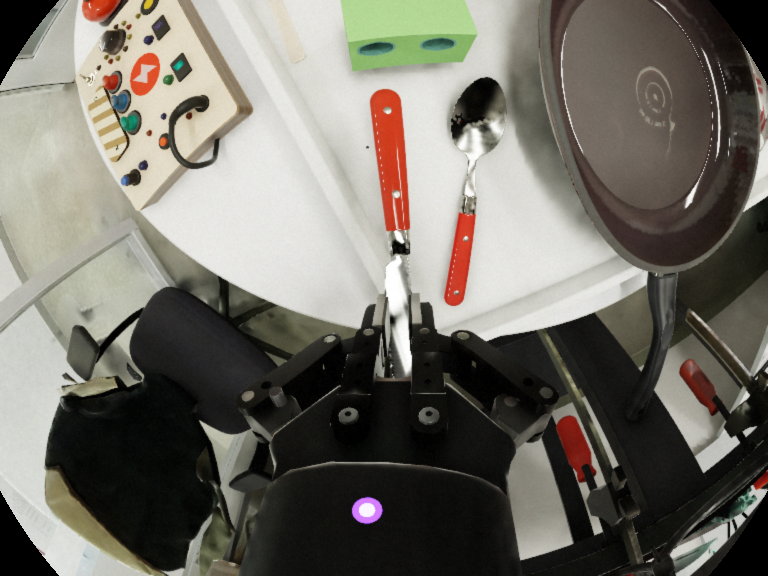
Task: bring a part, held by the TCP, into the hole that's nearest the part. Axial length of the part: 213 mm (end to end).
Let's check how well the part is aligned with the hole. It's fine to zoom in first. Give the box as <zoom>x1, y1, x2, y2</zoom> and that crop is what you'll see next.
<zoom>260, 0, 480, 220</zoom>
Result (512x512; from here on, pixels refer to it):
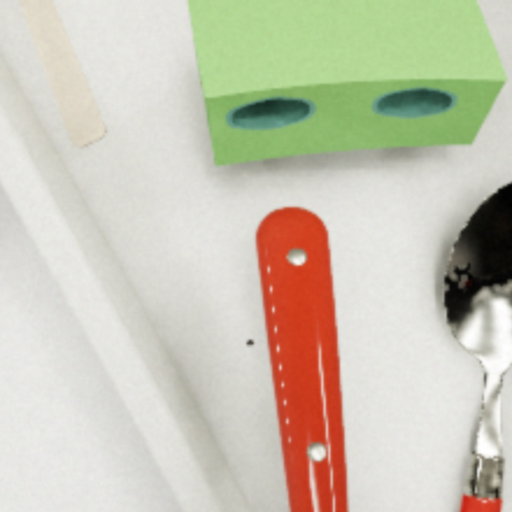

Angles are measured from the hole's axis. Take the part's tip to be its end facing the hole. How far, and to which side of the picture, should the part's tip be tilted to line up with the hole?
4° to the left

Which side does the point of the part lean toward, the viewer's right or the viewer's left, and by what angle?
The viewer's right, 4°

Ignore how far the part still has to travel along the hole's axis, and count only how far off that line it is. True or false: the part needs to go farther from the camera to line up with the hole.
False
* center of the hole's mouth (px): (270, 113)
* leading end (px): (288, 208)
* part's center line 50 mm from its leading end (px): (307, 387)
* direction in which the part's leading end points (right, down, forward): [-0.09, -0.97, -0.21]
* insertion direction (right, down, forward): [-0.17, -0.97, -0.18]
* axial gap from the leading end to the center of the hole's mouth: 23.6 mm
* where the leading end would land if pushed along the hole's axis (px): (274, 137)
